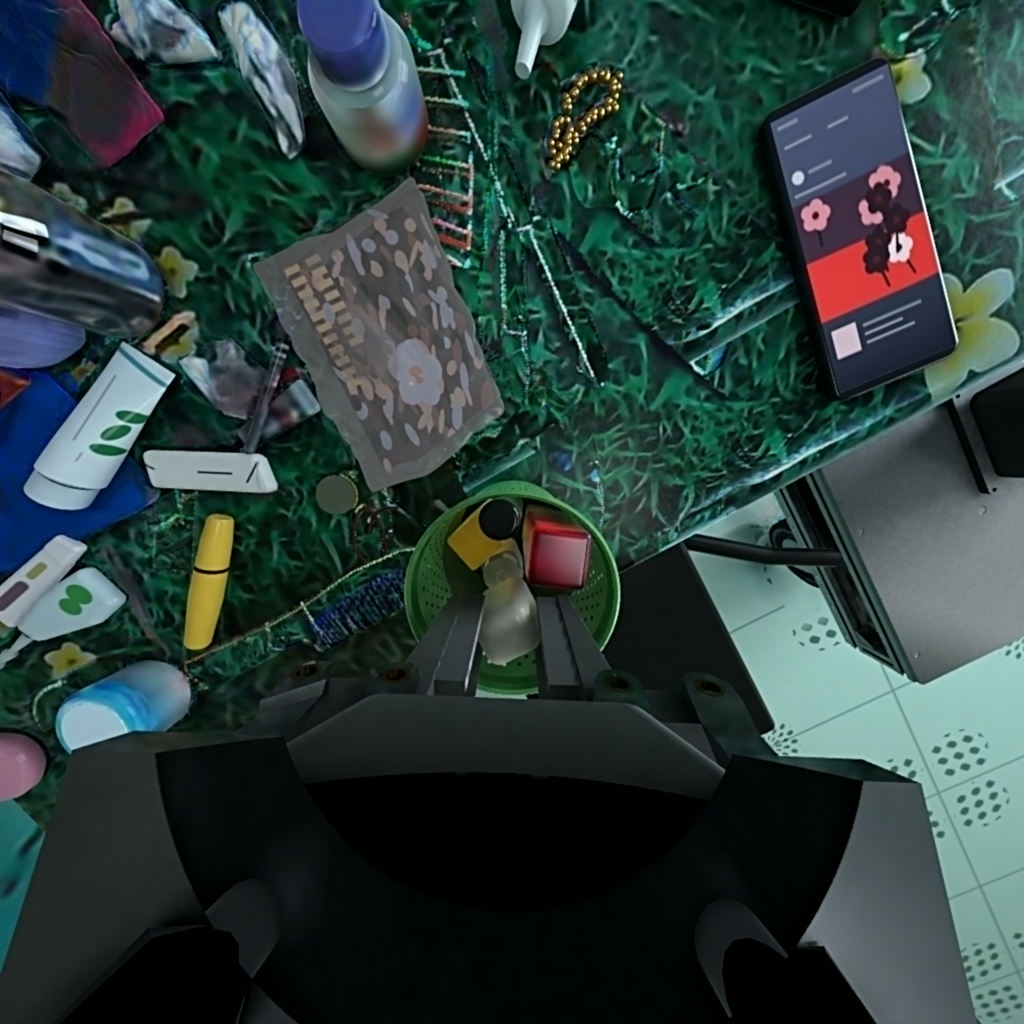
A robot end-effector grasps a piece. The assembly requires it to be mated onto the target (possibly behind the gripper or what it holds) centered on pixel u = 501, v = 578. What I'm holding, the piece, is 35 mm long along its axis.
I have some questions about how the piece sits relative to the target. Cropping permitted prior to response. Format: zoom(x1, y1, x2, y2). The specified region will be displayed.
zoom(450, 550, 550, 650)
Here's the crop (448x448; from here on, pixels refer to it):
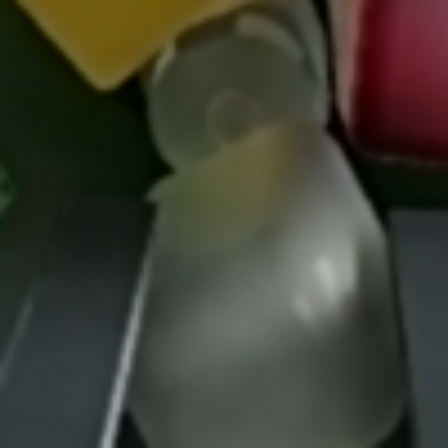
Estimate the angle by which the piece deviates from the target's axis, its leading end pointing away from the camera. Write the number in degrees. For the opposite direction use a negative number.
3
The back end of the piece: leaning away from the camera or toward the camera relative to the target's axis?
toward
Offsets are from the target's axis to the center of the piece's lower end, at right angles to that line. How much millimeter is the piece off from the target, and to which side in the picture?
5 mm to the right
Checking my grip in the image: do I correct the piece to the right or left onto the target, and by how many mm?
Left, 5 mm
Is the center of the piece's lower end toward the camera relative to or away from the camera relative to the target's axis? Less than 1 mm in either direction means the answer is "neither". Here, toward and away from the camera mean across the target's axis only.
neither
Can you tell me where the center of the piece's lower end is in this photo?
(264, 236)
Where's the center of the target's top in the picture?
(231, 129)
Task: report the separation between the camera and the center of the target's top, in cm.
19.8 cm
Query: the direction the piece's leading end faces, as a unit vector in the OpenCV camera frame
[0.01, -0.11, 0.99]
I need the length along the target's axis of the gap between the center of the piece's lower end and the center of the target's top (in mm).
32 mm
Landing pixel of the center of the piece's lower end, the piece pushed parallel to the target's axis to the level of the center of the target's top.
(269, 127)
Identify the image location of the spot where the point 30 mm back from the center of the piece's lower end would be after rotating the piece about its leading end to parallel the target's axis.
(258, 385)
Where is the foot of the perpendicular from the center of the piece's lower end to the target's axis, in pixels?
(219, 238)
